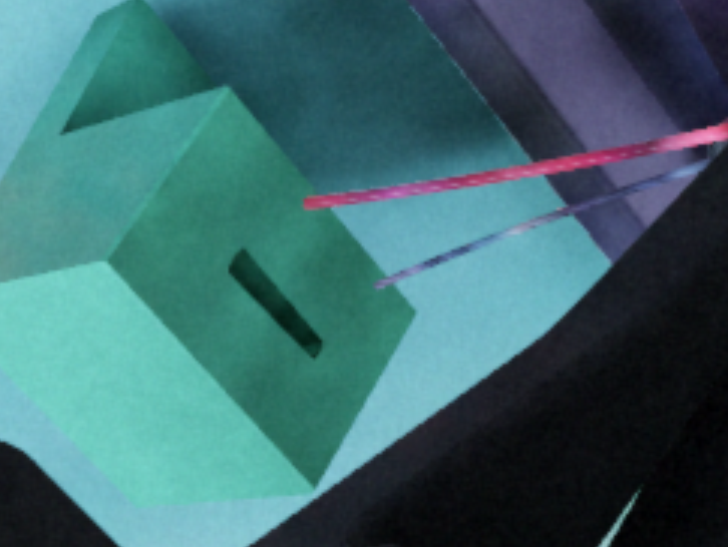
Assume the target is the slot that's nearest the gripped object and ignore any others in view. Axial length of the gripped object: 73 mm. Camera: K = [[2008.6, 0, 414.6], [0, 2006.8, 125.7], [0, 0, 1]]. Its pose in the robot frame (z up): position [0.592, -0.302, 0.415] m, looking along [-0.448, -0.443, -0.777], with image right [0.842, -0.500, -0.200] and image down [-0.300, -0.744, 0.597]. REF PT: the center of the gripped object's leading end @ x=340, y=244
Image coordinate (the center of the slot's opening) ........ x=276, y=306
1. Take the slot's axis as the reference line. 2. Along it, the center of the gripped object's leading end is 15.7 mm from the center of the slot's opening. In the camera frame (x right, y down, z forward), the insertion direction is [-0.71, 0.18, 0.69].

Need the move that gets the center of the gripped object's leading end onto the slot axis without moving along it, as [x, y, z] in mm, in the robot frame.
[0.7, -6.5, -0.4]
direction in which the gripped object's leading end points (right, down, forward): [-0.73, 0.22, 0.65]

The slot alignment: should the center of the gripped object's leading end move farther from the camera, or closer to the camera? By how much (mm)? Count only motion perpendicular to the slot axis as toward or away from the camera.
4.5 mm farther

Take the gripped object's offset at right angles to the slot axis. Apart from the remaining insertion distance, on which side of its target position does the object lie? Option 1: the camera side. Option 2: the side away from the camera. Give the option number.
1
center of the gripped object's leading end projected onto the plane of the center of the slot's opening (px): x=236, y=265

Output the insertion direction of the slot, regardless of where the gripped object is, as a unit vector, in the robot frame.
[-0.95, -0.08, -0.29]

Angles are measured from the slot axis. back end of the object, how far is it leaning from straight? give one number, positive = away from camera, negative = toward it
+3°

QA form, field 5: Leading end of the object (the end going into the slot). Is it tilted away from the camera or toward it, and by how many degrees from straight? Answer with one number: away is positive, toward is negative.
-3°

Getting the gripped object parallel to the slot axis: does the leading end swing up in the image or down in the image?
up

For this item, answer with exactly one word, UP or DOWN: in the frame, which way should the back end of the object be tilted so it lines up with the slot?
DOWN
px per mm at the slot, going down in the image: 9.7
